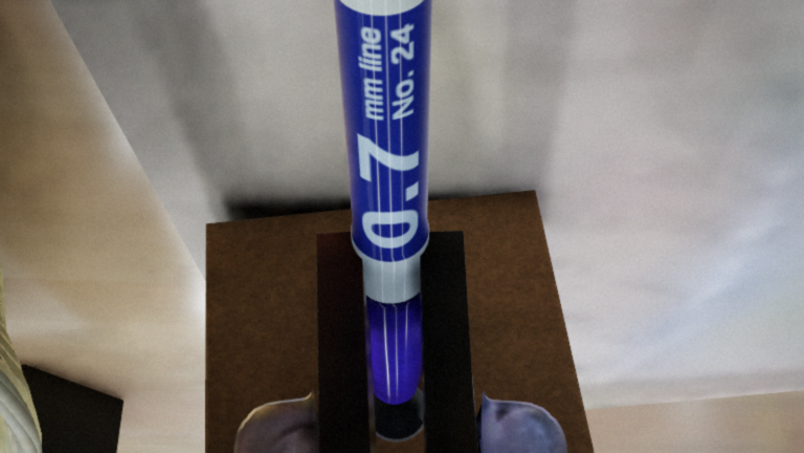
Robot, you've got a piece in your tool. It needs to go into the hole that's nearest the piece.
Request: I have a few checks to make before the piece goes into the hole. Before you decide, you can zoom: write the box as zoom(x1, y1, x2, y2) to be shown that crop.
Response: zoom(320, 233, 540, 453)
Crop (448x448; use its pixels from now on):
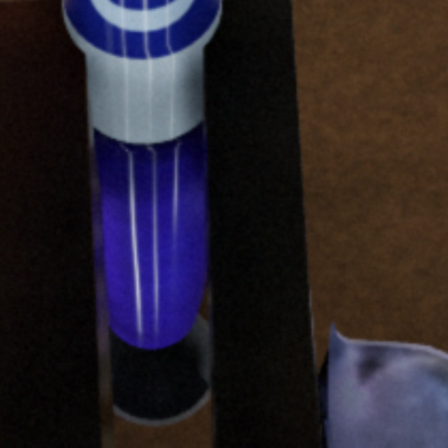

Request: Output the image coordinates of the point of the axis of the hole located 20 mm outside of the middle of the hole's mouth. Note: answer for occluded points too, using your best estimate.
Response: (150, 291)

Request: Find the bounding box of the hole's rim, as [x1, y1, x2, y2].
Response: [95, 304, 215, 419]

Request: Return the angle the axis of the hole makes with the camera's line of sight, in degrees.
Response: 19.6

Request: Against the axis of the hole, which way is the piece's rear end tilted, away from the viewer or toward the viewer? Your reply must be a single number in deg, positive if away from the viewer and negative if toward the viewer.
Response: 2.8

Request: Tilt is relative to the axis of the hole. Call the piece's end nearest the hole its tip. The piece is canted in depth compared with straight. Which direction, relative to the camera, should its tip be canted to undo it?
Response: Away from the camera

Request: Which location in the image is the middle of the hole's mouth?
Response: (155, 360)

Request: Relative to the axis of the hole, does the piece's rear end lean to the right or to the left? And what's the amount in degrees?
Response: 0.8° right

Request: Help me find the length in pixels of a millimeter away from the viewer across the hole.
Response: 8.9

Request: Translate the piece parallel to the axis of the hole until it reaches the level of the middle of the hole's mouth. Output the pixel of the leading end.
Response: (155, 362)

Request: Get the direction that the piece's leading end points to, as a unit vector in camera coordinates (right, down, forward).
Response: [0.01, 0.56, 0.83]

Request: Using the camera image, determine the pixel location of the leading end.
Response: (151, 304)

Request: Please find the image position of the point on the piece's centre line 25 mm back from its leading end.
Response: (148, 188)

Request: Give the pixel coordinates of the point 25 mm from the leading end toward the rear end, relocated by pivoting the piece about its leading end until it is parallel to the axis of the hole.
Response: (145, 201)
